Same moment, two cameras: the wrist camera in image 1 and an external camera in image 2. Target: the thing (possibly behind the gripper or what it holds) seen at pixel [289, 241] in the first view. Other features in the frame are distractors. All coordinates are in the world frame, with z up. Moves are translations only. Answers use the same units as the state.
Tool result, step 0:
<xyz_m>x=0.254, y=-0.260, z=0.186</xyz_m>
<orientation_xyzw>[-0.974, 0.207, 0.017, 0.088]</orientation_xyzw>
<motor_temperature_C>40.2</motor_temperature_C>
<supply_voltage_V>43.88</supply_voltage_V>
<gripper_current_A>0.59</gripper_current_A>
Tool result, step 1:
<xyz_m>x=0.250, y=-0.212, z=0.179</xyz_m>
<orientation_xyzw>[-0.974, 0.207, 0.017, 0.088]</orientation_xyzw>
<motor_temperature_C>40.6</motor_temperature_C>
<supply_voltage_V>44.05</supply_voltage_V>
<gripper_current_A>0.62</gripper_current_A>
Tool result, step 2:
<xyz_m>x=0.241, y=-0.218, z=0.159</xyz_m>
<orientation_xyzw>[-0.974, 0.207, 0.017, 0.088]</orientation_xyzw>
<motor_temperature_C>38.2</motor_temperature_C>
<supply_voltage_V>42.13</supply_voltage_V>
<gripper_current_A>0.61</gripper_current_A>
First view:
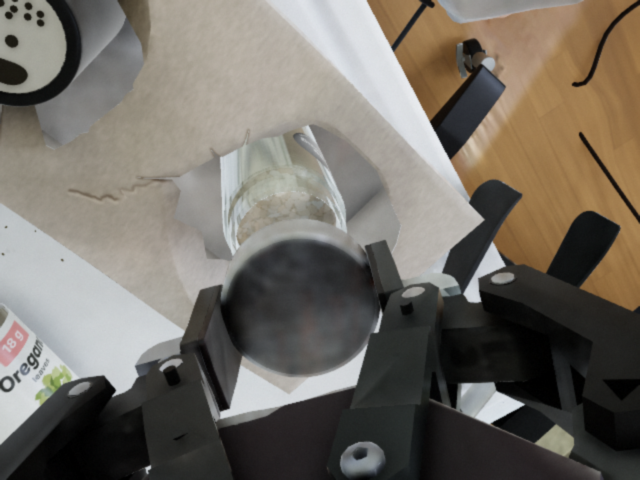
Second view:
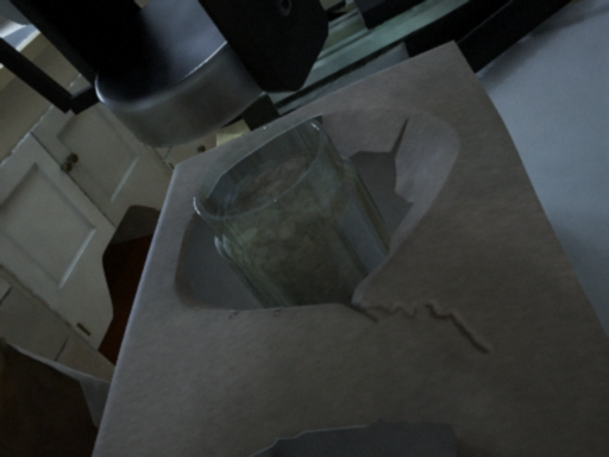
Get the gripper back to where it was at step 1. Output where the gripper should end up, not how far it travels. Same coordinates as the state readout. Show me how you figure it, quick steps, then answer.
Now at x=0.241, y=-0.218, z=0.159
Move by x=0.009, y=0.006, z=0.020
x: 0.241 + 0.009 = 0.250
y: -0.218 + 0.006 = -0.212
z: 0.159 + 0.020 = 0.179
Answer: x=0.250, y=-0.212, z=0.179
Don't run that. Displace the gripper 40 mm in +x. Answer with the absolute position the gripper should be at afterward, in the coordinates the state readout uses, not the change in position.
x=0.281, y=-0.218, z=0.159
